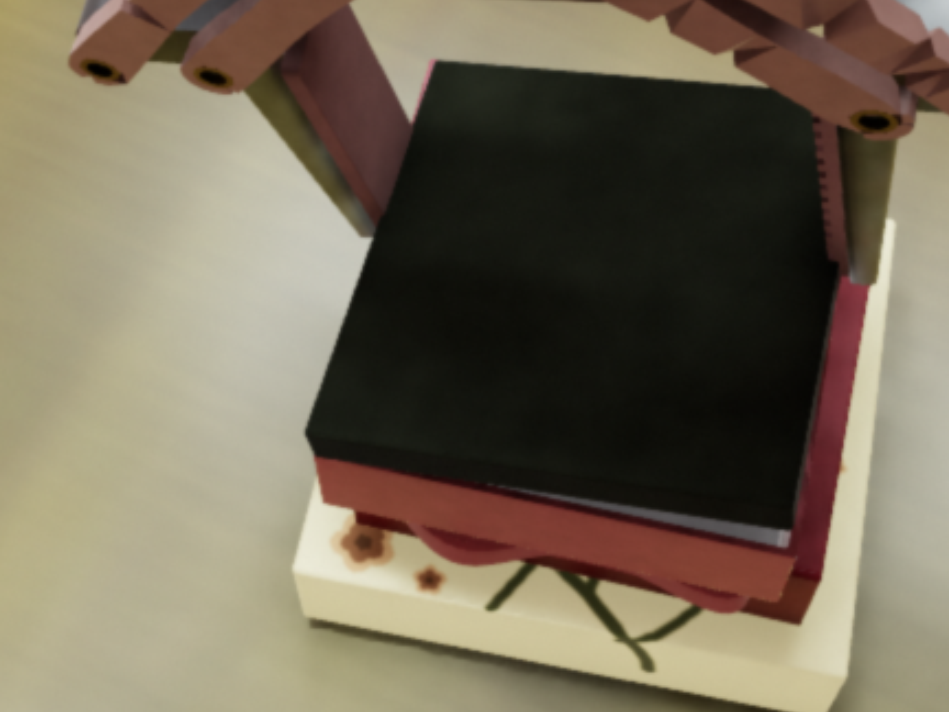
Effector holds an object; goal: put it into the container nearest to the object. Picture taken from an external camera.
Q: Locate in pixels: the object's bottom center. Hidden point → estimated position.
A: [598, 286]
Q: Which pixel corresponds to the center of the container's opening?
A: [599, 288]
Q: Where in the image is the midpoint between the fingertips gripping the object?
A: [623, 230]
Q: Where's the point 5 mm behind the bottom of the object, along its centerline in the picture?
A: [595, 269]
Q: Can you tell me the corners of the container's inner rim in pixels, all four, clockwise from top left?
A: [435, 64], [856, 139], [789, 550], [320, 449]
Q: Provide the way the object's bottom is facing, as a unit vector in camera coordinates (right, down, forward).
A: [0.19, 0.56, 0.81]
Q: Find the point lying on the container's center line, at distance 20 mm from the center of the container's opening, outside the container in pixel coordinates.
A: [605, 228]
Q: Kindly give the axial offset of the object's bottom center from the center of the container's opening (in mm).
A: 13.9 mm
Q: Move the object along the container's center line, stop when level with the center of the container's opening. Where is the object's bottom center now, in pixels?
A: [594, 326]
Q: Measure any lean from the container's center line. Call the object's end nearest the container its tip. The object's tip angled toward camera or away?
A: toward
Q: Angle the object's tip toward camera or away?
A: away
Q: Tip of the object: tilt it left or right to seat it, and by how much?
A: Left by 9°
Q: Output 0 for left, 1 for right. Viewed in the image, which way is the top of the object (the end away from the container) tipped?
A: 0
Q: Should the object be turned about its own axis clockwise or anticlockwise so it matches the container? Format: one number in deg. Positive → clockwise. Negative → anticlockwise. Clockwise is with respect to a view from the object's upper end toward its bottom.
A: -1
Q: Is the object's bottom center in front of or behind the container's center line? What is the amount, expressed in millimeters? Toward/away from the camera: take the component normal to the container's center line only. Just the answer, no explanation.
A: In front, 7.8 mm
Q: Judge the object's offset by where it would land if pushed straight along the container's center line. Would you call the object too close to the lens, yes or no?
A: Yes
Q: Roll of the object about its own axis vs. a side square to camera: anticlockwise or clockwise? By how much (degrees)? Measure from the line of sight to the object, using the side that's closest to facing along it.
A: Clockwise, 20°
